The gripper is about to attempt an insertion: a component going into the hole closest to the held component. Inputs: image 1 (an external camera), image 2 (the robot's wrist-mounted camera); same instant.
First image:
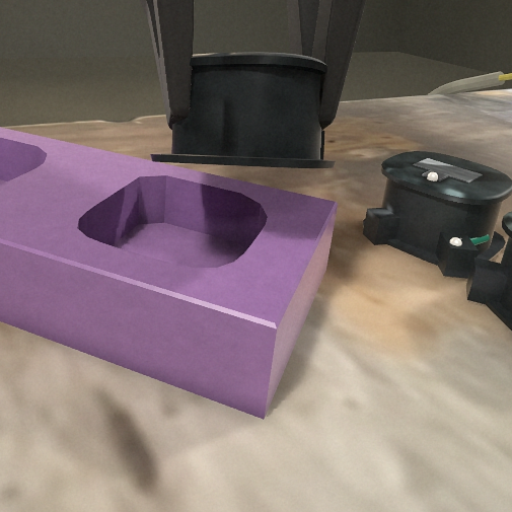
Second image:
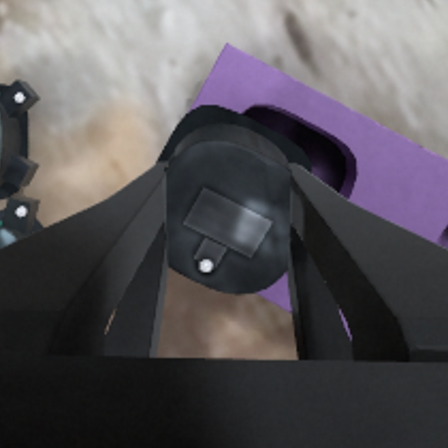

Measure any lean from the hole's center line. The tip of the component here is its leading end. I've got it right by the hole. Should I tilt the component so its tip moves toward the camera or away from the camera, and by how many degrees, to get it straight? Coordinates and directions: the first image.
Tip away from the camera, 20°
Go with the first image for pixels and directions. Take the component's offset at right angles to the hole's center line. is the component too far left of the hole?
no
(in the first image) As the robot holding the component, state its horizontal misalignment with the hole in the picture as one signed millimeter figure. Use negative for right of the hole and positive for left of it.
-14.1 mm
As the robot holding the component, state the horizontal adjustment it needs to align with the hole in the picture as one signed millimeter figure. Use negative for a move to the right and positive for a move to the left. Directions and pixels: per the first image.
+14.1 mm
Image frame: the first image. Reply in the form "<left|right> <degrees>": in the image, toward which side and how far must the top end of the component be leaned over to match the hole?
right 3
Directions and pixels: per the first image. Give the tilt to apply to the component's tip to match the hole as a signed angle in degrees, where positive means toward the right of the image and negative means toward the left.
-3°
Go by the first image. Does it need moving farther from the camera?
No.
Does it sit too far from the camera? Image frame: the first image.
Yes.
